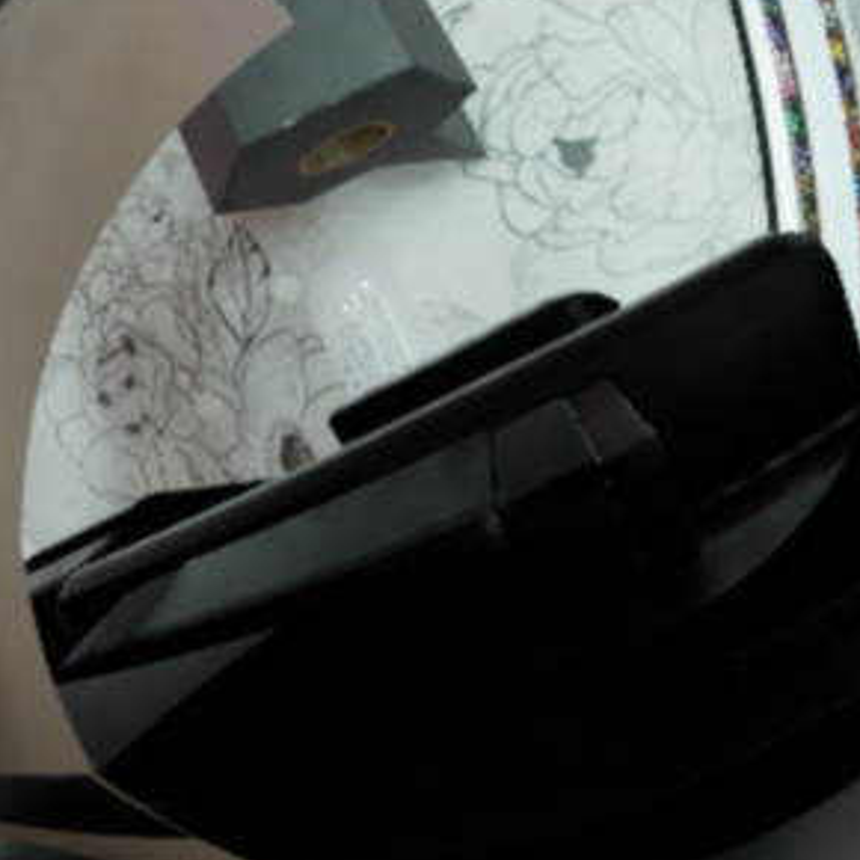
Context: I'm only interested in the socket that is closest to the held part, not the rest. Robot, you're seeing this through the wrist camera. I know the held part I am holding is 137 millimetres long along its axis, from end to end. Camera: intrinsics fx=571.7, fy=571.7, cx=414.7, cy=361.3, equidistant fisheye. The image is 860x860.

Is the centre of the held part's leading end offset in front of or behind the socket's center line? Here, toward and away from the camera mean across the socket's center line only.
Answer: in front
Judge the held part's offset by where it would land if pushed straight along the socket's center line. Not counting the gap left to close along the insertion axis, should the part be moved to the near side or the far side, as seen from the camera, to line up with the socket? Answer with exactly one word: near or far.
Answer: far
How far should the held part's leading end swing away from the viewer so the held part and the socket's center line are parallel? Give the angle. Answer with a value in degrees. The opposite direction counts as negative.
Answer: -4
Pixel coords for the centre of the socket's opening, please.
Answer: (345, 148)
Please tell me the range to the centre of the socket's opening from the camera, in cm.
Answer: 12.1 cm
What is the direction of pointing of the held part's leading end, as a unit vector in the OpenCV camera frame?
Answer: [-0.45, -0.89, -0.01]
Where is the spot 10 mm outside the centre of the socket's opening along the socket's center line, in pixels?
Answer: (366, 190)
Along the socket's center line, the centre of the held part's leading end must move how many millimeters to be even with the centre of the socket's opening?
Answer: 22 mm
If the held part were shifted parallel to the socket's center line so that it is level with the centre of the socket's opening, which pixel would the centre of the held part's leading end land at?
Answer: (290, 165)
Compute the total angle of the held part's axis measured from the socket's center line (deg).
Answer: 5°
